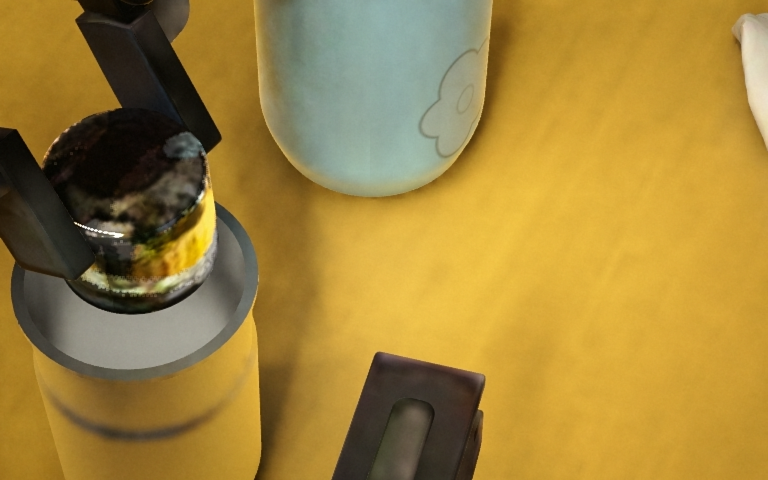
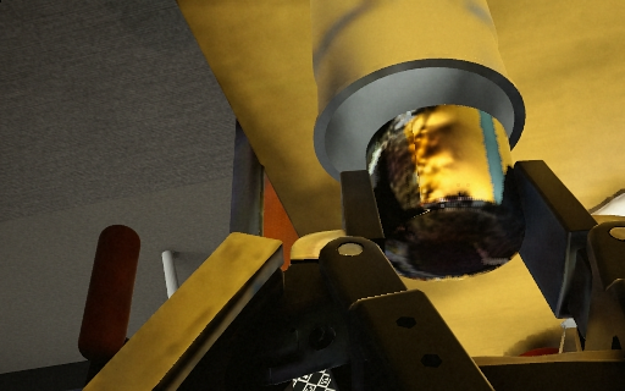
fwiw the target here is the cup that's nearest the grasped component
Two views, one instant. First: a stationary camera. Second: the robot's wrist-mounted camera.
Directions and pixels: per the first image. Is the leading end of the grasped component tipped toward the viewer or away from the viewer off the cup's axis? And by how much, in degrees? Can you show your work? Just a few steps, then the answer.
If it were straight, the grasped component would be seen about 38° from end-on
It's seen about 36° from end-on
Its tail end leans 38 - 36 = 2° toward the viewer, so its leading end points away from the viewer
Answer: Away, 2°
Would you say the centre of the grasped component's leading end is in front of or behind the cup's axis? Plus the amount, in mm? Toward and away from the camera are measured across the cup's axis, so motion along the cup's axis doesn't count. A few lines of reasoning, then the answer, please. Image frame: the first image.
The first image: leading end at [138, 248], cup at [135, 279]
The second image: leading end at [435, 150], cup at [417, 133]
Let g be the gap along the axis, d the offset away from the first image's camera, and s the offset to the right in the first image
s ≈ 2.0 mm
In the first image it looks 7.0 mm out along the axis: 0.6 g + 0.8 d = 7.0
In the second image it looks 5.2 mm out along the axis: 0.77 g - 0.39 d + 0.51 s = 5.2
Solving: g = 7.1 mm, d = 3.4 mm
Answer: Behind, 3.4 mm
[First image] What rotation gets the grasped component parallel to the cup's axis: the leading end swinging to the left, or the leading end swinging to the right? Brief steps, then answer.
Leading end at [138, 248]
30 mm back along its center line: [120, 170]
If it were straight, that would be at [126, 165]
The difference has a component of 5.9 px to the left
At about 4.6 px/mm, that's 5.9 / 4.6 = 1.3 mm
Its tail end leans asin(1.3 / 30) = 2° that way, so its leading end points to the right
Answer: Left
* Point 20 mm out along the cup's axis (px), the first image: [126, 227]
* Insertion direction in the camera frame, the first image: [-0.01, 0.61, 0.79]
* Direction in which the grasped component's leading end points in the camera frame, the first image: [0.02, 0.57, 0.82]
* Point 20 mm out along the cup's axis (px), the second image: [428, 192]
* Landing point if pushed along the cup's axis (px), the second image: [431, 130]
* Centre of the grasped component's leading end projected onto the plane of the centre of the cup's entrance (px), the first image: [141, 266]
